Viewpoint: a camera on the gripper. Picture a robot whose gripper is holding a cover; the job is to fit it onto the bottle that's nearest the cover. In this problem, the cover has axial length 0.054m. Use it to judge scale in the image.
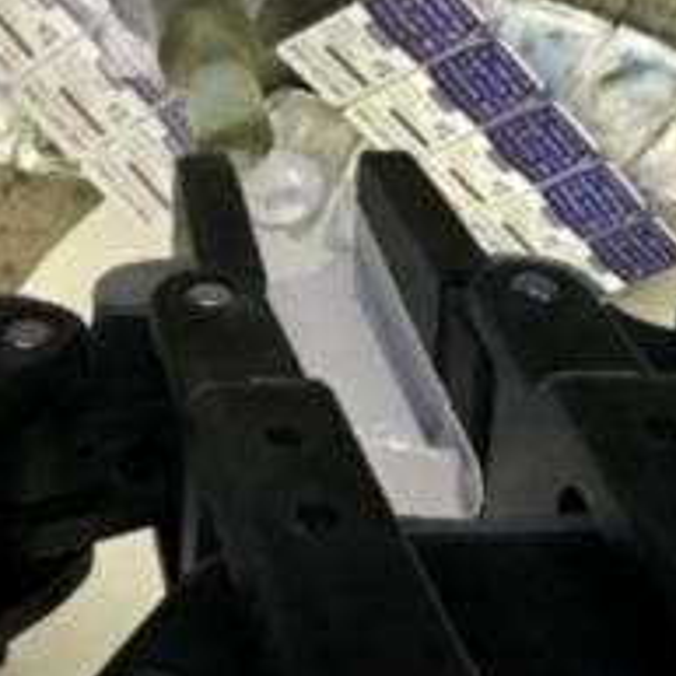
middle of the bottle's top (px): [236, 145]
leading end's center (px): [280, 217]
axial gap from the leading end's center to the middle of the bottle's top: 17.4 mm
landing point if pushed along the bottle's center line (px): [259, 148]
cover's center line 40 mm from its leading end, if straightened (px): [347, 433]
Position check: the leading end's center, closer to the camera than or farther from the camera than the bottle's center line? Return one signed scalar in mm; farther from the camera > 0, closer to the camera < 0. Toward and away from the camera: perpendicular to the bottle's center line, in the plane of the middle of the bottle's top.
1.8
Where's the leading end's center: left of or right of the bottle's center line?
right
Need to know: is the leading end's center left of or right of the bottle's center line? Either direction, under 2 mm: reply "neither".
right
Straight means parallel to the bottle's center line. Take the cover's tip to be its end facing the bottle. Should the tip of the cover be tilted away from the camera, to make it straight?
No
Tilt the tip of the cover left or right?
Right
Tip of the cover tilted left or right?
Left
